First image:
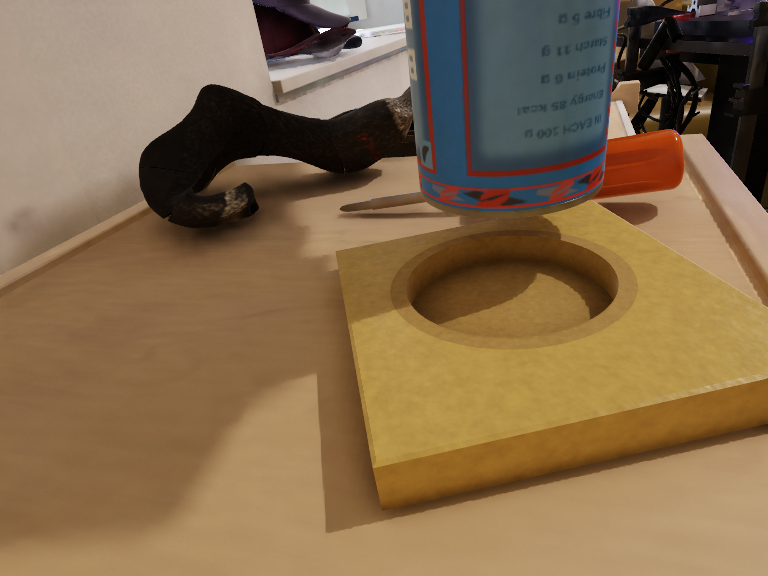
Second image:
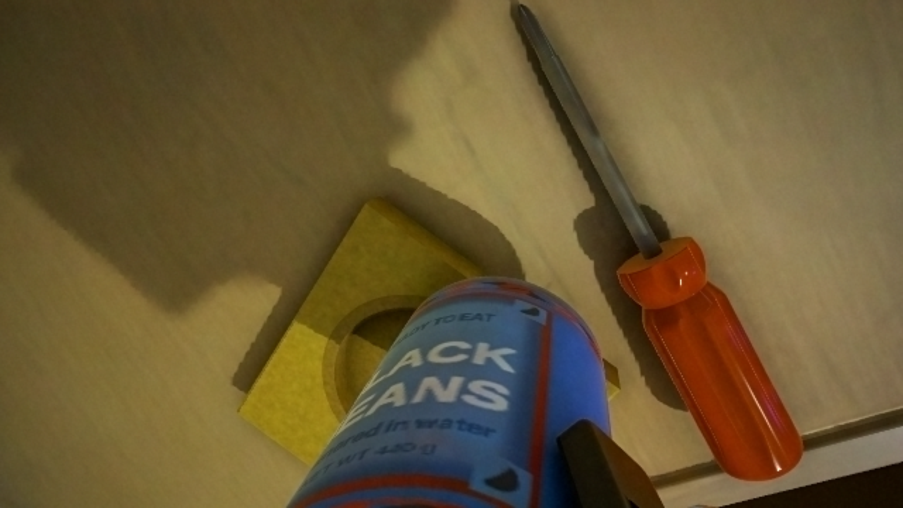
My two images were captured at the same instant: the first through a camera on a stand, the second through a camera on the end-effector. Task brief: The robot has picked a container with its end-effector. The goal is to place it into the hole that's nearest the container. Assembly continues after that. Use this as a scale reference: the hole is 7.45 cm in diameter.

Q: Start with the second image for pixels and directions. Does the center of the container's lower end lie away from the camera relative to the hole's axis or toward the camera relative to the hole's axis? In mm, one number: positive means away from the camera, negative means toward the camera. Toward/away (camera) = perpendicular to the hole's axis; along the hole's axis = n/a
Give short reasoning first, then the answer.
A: The second image: leading end at (497, 370), hole at (415, 388)
The first image: leading end at (507, 184), hole at (506, 278)
Let g be the gap along the axis, d the offset away from the second image's camera, and s the offset to the right in the second image
s ≈ 27.1 mm
In the second image it looks -19.1 mm out along the axis: 0.59 g + 0.8 d - 0.08 s = -19.1
In the first image it looks 39.6 mm out along the axis: 0.87 g - 0.4 d + 0.28 s = 39.6
Solving: g = 20.2 mm, d = -36.1 mm
Answer: -36.1

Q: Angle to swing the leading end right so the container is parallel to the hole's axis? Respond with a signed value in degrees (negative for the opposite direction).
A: 1

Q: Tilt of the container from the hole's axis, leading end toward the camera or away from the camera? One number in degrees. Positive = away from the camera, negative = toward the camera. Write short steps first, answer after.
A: If it were straight, the container would be seen about 31° from end-on
It's seen about 32° from end-on
Its rear end leans 32 - 31 = 1° away from the camera, so its leading end points toward the camera
Answer: -1

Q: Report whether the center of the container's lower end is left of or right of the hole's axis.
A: Right
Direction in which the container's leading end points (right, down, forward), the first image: [0.13, 0.86, 0.50]
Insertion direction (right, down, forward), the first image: [0.14, 0.86, 0.48]
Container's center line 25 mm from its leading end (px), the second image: (487, 412)
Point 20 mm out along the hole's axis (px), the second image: (401, 416)
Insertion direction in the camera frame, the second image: [0.22, -0.30, 0.93]
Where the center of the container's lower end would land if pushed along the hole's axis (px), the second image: (504, 344)
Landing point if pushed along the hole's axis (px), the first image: (509, 228)

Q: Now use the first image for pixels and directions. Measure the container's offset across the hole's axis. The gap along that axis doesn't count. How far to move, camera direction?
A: 44.9 mm toward the camera.

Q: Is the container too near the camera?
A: No
